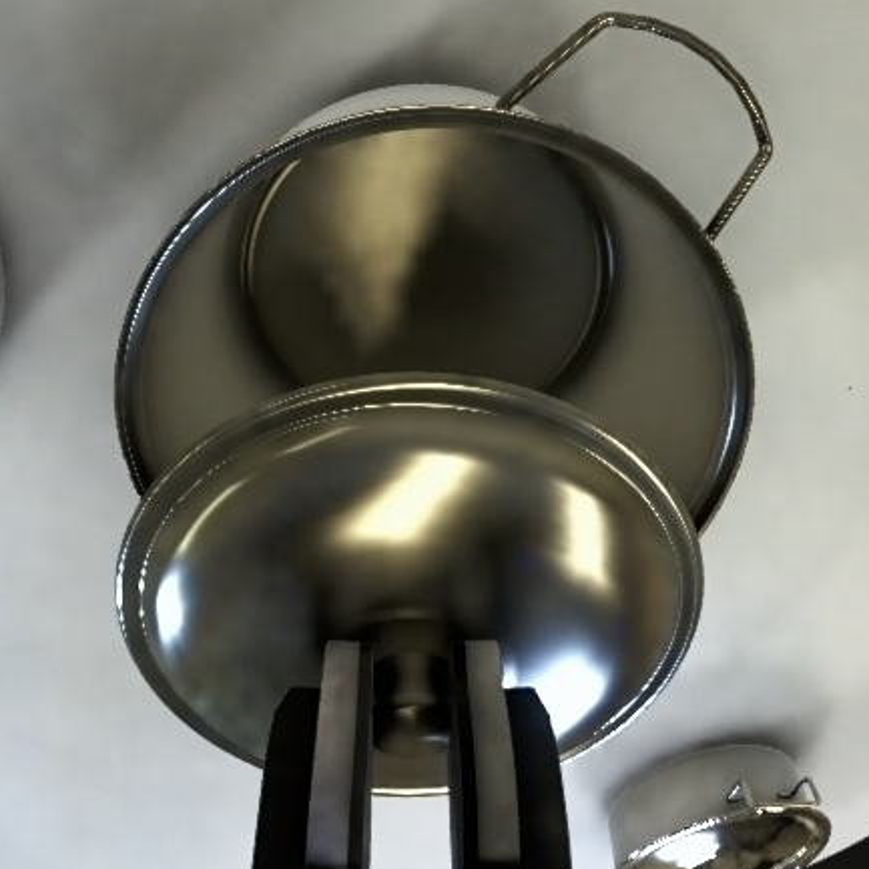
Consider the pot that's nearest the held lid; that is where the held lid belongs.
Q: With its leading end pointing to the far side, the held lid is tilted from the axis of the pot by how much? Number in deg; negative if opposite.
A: 0
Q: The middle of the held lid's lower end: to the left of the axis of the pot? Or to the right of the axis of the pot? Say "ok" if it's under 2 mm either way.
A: Left
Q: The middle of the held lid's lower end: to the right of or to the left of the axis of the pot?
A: Left
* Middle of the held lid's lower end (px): (410, 641)
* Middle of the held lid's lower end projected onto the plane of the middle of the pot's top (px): (410, 605)
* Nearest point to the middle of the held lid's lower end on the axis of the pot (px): (442, 477)
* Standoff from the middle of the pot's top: 8 mm
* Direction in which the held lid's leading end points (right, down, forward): [0.01, -0.66, 0.75]
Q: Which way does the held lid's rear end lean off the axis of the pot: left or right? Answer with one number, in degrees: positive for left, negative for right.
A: -1
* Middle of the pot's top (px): (439, 443)
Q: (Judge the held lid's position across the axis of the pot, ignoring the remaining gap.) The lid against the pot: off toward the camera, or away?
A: away
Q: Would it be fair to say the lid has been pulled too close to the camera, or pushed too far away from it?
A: pushed
